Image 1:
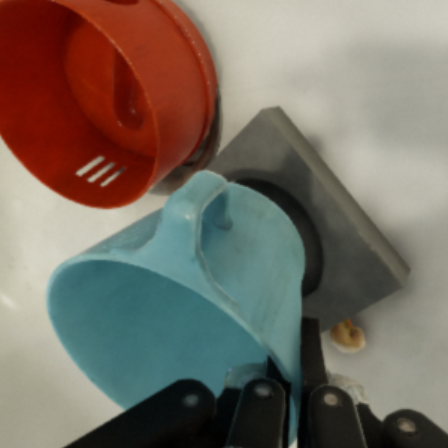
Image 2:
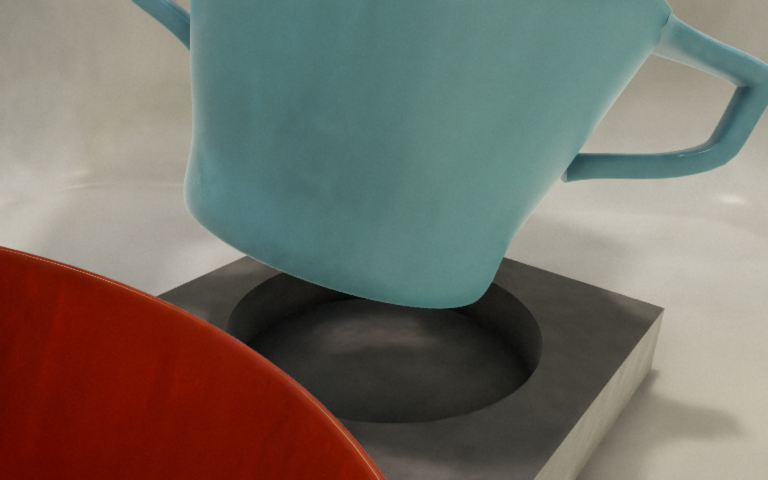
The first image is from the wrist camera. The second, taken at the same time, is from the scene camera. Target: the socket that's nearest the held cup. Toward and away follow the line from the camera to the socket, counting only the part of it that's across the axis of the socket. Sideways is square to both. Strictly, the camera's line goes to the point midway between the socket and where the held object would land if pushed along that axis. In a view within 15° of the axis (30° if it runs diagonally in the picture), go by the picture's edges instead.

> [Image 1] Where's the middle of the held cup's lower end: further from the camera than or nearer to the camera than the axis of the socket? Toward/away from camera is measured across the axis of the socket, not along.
Nearer
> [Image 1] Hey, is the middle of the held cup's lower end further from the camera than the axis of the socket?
No
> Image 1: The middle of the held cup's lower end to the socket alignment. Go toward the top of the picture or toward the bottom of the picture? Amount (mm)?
9 mm down
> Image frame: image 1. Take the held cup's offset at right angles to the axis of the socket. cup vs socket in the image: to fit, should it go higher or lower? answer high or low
low
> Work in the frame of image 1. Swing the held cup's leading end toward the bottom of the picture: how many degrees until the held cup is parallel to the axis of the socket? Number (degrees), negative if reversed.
+19
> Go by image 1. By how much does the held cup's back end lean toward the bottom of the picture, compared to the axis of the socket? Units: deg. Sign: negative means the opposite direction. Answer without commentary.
+19
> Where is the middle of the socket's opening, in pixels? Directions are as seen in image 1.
[257, 246]
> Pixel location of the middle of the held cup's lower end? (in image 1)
[237, 238]
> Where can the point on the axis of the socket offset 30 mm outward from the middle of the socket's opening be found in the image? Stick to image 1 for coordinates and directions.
[225, 271]
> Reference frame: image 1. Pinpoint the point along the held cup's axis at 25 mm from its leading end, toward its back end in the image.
[214, 277]
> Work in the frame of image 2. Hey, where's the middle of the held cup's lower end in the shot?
[334, 247]
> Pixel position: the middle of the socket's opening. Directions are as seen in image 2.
[384, 323]
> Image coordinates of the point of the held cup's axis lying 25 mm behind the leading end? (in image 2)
[370, 140]
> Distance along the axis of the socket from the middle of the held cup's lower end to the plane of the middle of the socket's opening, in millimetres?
20 mm
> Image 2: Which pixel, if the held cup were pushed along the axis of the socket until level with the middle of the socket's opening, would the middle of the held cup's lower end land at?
[333, 325]
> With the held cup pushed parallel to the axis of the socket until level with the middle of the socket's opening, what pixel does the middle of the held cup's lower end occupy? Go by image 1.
[258, 224]
